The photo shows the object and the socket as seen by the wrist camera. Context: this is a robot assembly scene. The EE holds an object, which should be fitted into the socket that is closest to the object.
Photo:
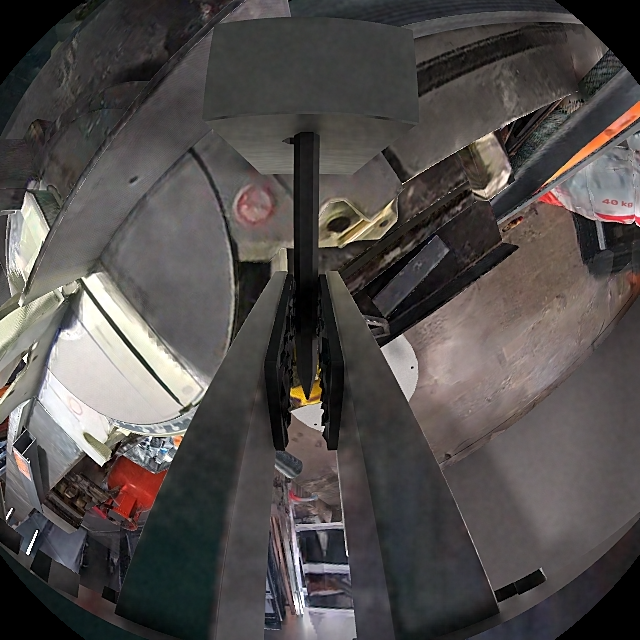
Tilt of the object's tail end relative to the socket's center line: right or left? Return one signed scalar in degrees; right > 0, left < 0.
0
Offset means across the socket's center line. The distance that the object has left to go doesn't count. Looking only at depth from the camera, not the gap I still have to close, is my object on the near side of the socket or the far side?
It's on the near side.
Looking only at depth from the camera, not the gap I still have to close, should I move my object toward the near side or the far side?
Toward the far side.
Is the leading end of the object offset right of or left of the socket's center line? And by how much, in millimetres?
3 mm right
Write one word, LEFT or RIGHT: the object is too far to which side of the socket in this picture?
RIGHT
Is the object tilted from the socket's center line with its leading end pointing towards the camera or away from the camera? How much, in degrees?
1° towards
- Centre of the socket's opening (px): (296, 141)
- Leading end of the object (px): (306, 134)
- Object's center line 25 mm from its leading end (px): (306, 211)
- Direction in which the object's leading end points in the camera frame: [0.01, -0.92, -0.39]
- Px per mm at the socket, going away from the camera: 0.8
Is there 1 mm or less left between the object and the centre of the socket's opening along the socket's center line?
Yes
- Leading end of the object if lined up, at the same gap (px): (296, 141)
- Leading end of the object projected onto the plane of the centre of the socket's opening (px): (306, 133)
